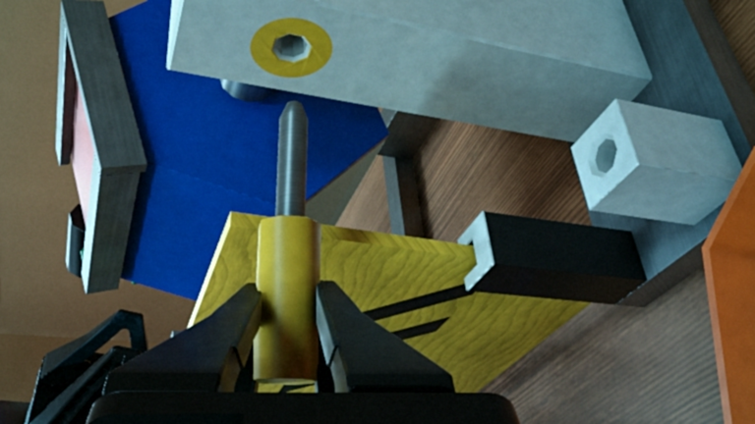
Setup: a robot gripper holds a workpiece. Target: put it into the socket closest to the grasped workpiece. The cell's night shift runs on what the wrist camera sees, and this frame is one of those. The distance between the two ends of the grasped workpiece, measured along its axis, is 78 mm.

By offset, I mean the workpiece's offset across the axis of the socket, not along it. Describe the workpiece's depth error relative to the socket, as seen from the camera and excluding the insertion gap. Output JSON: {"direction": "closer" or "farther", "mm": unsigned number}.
{"direction": "closer", "mm": 7.9}
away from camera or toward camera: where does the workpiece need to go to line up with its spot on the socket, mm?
away from camera, 7.9 mm
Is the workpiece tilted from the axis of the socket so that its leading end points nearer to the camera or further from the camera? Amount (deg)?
Nearer, 15°
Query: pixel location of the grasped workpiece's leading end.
(294, 103)
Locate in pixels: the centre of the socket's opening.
(291, 49)
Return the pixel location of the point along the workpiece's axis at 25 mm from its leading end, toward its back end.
(291, 185)
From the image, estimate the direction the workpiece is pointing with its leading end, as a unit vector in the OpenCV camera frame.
[0.00, -0.95, 0.31]
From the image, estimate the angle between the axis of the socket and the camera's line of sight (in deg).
44°
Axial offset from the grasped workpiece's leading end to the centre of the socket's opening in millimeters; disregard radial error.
29.9 mm
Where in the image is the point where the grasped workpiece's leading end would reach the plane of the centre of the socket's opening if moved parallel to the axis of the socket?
(291, 30)
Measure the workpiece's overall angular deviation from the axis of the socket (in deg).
16°
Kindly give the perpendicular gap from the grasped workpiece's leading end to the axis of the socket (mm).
7.9 mm
